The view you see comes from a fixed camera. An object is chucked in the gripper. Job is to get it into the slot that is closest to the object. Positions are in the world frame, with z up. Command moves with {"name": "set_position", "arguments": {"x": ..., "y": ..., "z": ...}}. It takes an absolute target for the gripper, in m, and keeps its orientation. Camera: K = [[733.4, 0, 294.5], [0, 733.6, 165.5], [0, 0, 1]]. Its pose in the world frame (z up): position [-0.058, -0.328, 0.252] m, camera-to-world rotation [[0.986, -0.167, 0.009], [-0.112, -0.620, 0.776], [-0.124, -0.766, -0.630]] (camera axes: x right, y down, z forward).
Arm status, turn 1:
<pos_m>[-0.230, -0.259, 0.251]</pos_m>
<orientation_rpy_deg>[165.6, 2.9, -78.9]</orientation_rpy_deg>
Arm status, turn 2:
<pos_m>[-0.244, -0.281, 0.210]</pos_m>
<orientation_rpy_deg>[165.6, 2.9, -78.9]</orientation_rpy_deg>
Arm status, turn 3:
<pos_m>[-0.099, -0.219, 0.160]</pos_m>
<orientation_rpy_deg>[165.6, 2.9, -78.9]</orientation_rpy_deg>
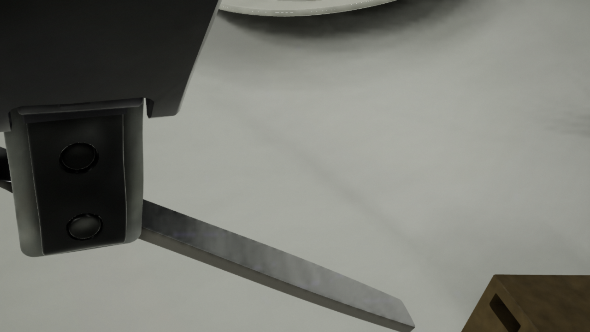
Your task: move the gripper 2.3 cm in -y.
{"name": "set_position", "arguments": {"x": -0.099, "y": -0.242, "z": 0.160}}
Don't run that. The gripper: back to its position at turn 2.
{"name": "set_position", "arguments": {"x": -0.244, "y": -0.281, "z": 0.210}}
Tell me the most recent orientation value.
[165.6, 2.9, -78.9]
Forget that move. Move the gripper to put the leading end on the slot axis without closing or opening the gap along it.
{"name": "set_position", "arguments": {"x": -0.099, "y": -0.219, "z": 0.160}}
